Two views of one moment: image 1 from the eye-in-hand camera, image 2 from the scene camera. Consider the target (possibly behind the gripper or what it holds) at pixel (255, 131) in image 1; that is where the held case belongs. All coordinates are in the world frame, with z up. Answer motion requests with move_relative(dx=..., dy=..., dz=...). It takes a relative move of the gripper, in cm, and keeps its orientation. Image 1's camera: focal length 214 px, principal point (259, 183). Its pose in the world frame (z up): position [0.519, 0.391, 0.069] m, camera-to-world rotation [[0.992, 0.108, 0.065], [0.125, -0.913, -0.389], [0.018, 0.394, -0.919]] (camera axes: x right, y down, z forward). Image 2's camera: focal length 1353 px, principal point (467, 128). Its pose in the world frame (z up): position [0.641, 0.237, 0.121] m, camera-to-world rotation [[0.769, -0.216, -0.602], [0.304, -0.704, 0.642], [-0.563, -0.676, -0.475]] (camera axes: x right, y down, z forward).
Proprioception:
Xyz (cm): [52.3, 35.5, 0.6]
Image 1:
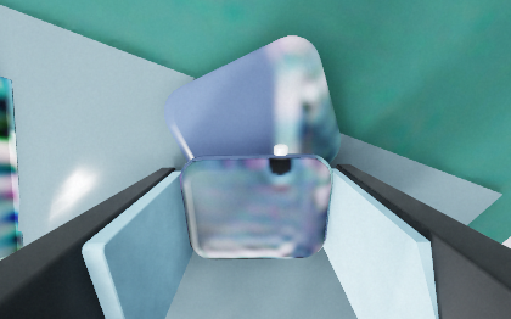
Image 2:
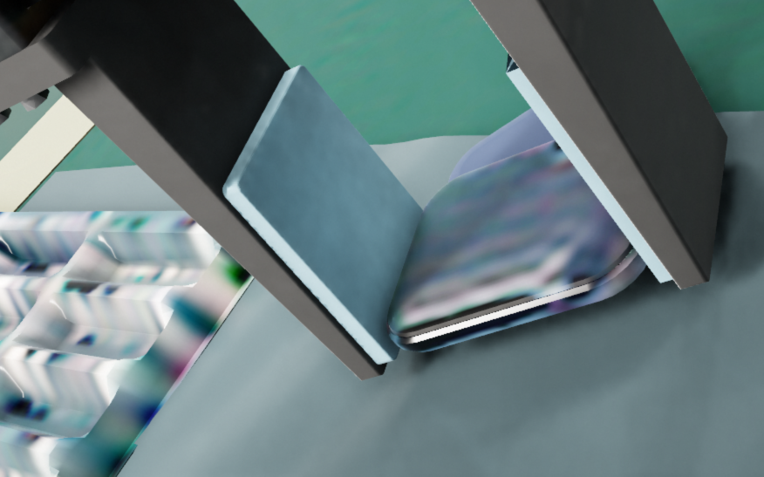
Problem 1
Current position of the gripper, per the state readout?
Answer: [52.3, 35.5, 0.6]
